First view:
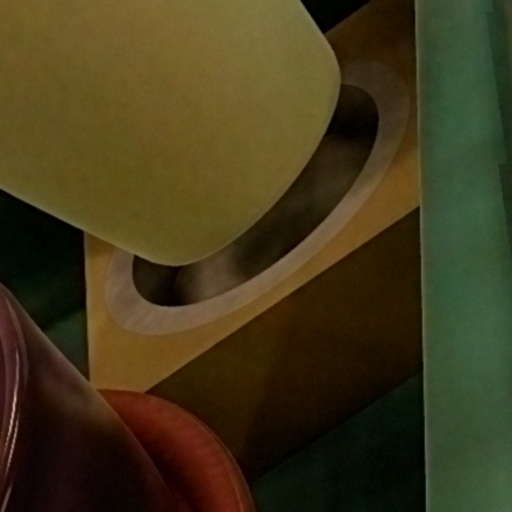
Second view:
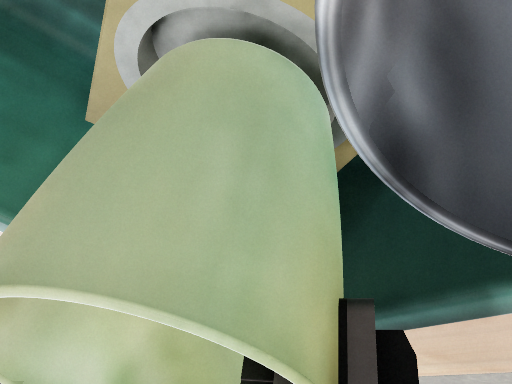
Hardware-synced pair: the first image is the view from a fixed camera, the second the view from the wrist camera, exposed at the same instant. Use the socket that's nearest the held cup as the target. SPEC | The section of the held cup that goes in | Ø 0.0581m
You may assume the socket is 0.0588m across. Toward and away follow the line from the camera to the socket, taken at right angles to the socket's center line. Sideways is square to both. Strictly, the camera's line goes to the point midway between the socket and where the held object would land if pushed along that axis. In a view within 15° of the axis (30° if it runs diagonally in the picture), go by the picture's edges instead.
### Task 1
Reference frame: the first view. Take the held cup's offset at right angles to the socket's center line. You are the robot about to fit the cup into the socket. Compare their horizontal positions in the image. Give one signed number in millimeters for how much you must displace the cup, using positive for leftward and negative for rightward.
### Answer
+3.1 mm
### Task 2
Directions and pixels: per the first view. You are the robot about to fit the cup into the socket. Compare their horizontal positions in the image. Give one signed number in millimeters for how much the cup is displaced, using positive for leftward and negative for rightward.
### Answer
-3.1 mm
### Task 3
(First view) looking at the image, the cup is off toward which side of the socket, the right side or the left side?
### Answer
the right side
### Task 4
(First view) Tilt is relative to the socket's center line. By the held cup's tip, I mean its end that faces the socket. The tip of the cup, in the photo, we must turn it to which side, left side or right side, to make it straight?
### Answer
left
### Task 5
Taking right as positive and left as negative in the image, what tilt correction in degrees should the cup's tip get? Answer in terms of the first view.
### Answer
-8°
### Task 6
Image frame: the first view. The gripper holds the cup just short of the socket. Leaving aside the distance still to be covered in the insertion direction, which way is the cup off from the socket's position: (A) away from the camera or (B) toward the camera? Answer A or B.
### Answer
A
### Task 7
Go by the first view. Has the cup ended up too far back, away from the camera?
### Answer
Yes
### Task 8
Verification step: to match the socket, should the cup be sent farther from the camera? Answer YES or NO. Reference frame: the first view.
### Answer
NO
